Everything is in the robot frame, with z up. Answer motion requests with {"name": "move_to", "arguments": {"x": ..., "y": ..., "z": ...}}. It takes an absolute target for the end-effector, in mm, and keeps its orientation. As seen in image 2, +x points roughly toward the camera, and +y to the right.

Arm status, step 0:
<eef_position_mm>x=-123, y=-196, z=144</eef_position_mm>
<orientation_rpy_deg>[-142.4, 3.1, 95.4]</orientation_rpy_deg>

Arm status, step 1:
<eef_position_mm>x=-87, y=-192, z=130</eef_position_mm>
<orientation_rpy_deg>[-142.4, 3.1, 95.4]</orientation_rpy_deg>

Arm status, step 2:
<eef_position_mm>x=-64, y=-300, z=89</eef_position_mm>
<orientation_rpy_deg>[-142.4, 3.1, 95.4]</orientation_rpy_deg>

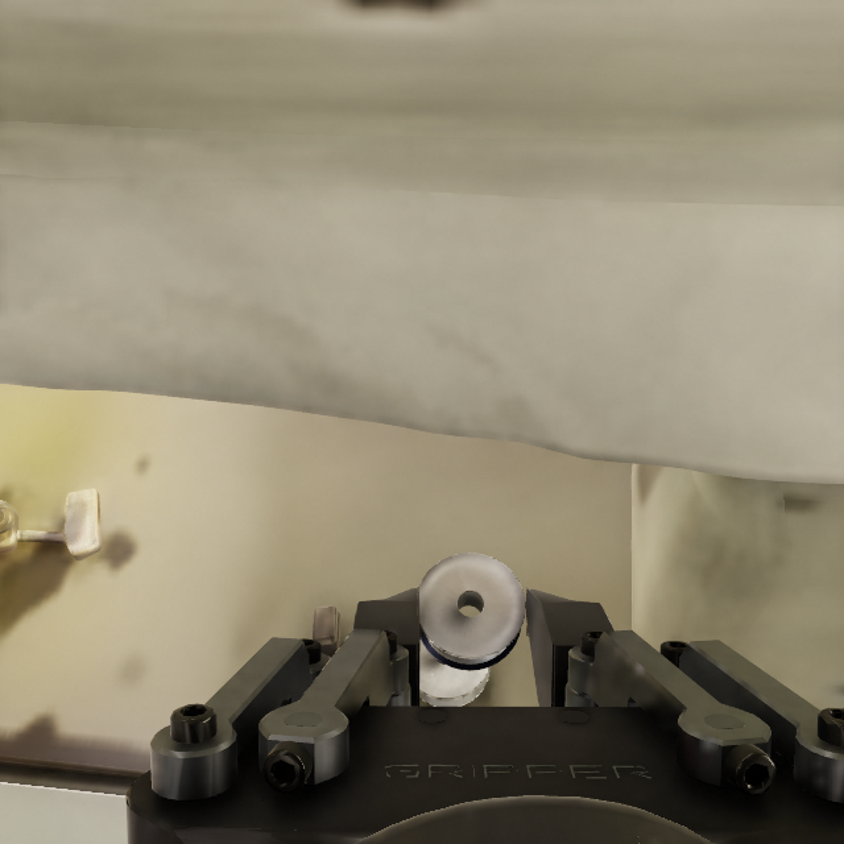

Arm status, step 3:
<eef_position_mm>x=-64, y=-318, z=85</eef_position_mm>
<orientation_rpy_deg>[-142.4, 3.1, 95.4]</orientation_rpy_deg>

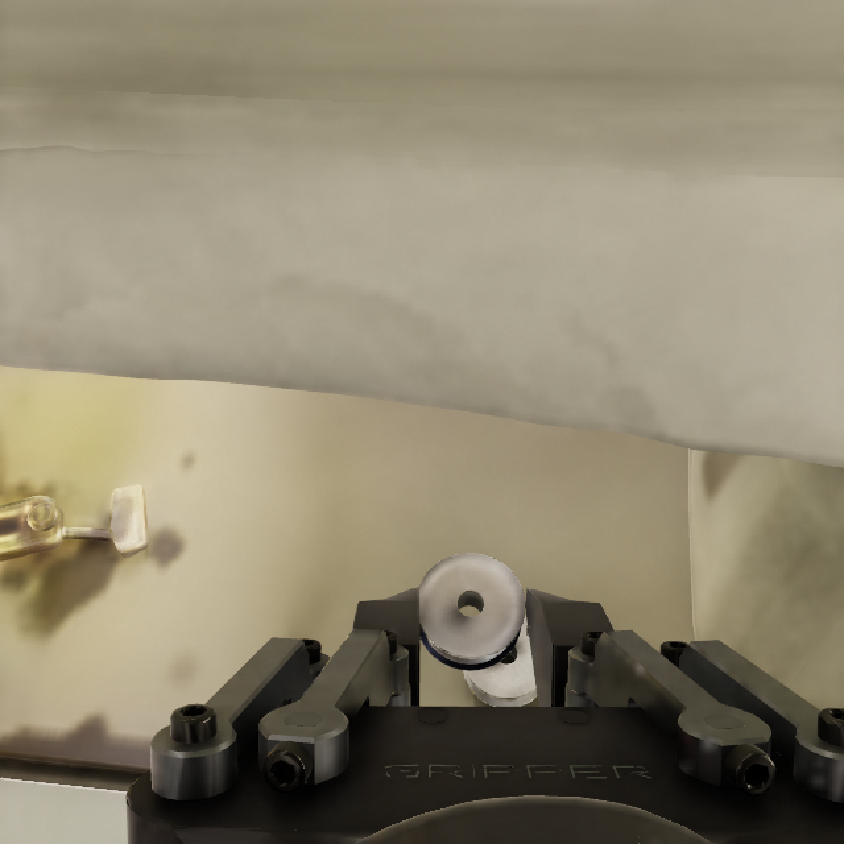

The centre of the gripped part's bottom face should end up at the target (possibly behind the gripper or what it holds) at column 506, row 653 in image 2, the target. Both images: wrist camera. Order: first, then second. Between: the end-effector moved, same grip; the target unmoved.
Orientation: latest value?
[-142.4, 3.1, 95.4]
